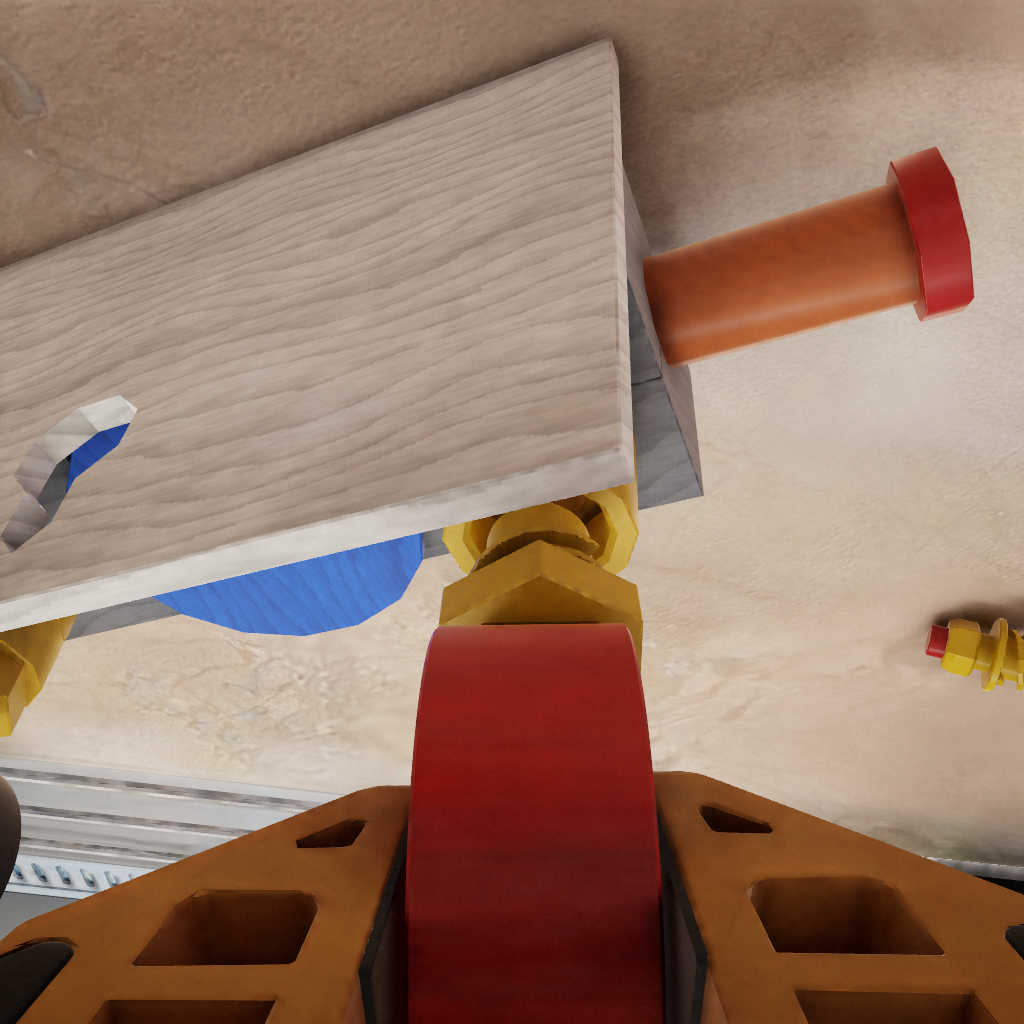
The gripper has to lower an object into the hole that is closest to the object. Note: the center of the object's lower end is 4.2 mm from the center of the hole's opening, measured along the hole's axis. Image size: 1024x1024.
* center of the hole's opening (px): (539, 537)
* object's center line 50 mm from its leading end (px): (544, 802)
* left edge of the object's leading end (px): (488, 538)
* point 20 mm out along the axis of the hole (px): (533, 642)
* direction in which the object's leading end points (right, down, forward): [0.01, -0.51, 0.86]
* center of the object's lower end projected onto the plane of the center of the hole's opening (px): (539, 519)

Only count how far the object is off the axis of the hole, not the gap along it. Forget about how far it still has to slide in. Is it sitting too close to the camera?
Yes

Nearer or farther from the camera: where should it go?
farther

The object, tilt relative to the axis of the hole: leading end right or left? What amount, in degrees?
left, 2 degrees

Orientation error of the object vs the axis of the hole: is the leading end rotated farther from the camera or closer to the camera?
farther

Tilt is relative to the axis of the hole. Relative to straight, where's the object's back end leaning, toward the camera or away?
It's leaning toward the camera.
